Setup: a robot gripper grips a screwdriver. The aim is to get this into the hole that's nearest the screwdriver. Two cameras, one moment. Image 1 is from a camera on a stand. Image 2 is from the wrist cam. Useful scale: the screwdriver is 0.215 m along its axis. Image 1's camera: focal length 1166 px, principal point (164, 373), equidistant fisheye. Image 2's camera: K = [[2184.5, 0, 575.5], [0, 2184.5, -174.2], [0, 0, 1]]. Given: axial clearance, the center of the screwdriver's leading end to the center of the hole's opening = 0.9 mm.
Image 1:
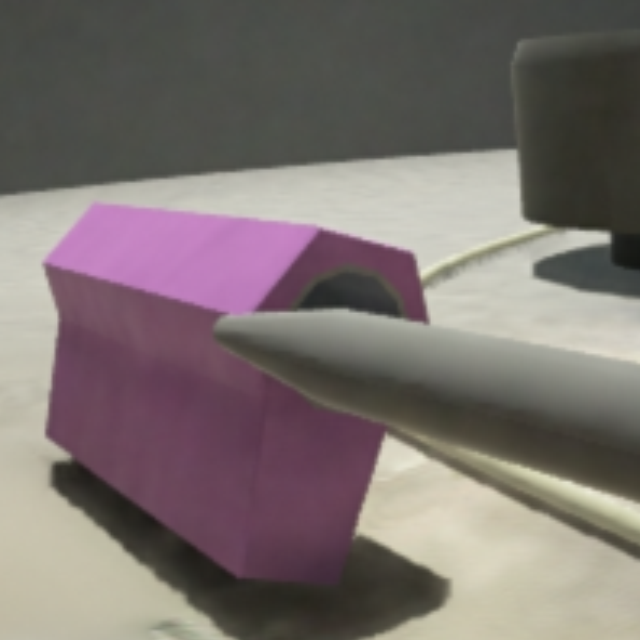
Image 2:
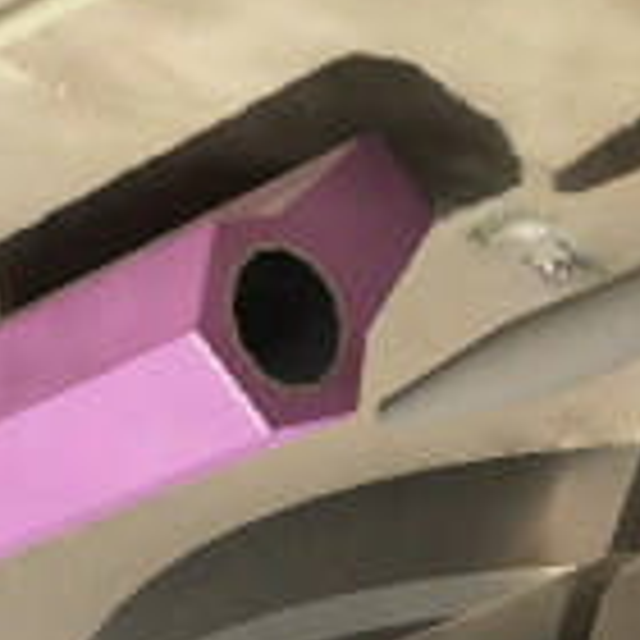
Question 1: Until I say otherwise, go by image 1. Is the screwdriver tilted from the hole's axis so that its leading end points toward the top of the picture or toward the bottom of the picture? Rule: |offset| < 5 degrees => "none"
none
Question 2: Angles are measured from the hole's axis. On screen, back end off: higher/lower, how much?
Higher, 2°
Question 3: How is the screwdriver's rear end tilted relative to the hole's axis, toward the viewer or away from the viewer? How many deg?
1 degree away
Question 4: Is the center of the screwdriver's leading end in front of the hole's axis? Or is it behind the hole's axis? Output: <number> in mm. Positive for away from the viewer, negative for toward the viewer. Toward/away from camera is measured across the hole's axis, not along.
-10
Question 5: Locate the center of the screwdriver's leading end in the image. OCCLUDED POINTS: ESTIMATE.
(228, 331)
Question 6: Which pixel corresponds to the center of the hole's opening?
(347, 339)
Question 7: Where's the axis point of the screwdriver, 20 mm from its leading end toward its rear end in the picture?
(392, 370)
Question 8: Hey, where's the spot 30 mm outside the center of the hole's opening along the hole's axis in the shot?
(630, 418)
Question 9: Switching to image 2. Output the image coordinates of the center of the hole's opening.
(287, 316)
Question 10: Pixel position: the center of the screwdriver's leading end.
(387, 416)
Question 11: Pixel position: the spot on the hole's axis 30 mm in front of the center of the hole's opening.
(593, 177)
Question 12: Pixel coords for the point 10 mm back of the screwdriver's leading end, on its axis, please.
(481, 377)
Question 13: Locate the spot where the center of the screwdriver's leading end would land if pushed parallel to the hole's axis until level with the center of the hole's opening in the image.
(379, 420)
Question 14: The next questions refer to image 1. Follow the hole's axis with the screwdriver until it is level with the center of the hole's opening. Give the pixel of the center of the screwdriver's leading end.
(222, 329)
